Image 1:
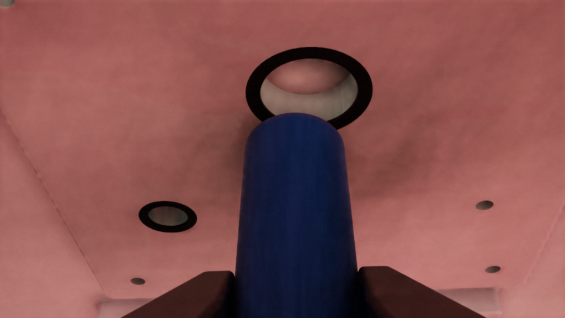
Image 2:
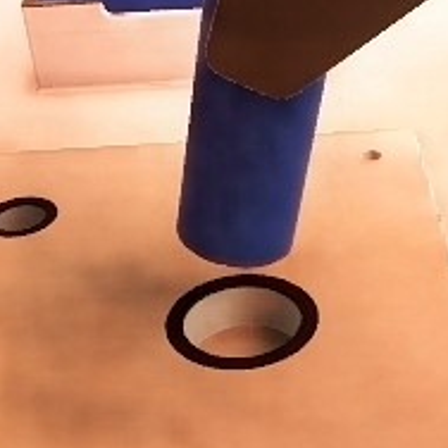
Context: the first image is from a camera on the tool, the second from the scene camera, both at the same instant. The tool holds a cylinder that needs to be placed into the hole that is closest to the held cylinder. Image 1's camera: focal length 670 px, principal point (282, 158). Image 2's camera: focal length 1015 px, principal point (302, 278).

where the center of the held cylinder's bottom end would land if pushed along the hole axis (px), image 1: (293, 95)
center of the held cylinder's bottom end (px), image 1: (294, 151)
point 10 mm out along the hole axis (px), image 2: (236, 262)
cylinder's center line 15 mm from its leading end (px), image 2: (249, 141)
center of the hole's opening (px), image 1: (308, 94)
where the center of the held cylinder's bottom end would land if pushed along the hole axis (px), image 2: (241, 307)
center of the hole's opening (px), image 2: (242, 318)
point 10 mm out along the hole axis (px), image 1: (310, 138)
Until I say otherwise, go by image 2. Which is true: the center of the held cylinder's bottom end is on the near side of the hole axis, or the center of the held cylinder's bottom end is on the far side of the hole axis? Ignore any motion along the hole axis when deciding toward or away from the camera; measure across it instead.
far side
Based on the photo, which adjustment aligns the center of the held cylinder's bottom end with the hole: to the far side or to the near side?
near side
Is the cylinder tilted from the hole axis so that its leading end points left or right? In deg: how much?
12 degrees left
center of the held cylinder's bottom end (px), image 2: (234, 236)
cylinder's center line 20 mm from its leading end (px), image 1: (295, 241)
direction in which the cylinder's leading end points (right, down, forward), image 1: [0.00, -0.64, 0.77]
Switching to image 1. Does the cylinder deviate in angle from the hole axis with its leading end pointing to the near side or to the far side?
far side
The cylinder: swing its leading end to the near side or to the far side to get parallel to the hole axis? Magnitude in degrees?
12 degrees to the near side
